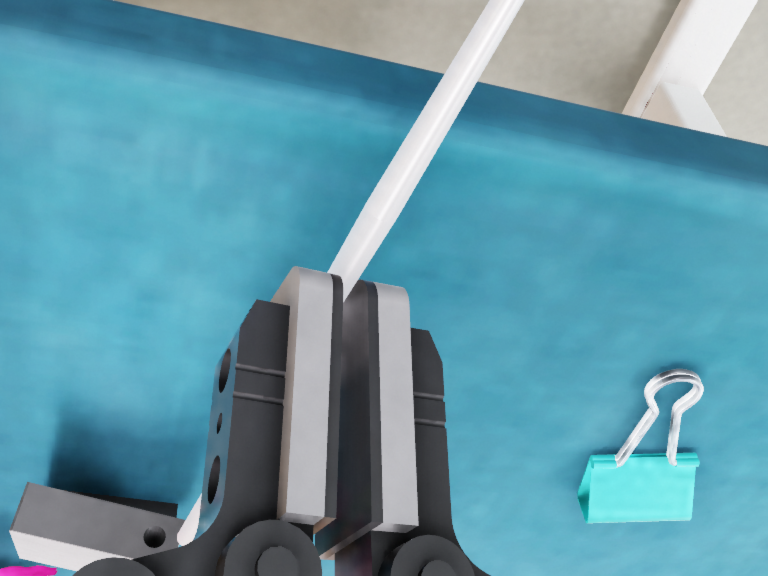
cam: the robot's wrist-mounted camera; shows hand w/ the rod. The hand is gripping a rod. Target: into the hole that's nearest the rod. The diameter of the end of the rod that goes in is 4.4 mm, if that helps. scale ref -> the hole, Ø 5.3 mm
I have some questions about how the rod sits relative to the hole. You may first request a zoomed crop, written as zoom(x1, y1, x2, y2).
zoom(120, 466, 230, 576)
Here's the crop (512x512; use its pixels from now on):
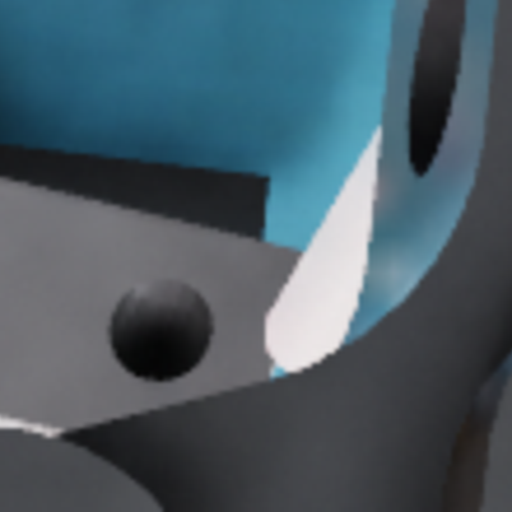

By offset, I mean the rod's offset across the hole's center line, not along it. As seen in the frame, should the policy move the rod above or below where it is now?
Above

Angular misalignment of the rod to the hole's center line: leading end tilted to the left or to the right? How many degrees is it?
7° left

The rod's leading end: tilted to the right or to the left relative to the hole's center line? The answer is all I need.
Left

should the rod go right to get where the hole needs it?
no

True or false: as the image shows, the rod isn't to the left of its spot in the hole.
True

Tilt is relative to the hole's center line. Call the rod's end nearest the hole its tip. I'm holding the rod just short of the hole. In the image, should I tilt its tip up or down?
Up

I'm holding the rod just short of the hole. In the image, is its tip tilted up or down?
Down

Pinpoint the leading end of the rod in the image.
(305,339)

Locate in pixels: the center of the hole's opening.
(161,329)

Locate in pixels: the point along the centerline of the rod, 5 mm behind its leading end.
(329,299)

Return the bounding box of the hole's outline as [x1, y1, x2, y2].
[109, 279, 212, 381]

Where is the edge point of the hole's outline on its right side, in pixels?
(212,332)

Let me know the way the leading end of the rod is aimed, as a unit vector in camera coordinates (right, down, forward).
[-0.39, 0.59, 0.71]

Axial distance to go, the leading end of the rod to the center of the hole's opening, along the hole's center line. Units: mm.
Can't tell exactly from nearly end-on: probably 0 to 17 mm. A side view would help.

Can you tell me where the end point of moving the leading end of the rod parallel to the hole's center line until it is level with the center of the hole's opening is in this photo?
(281,388)

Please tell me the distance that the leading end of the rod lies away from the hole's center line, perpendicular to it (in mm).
7.0
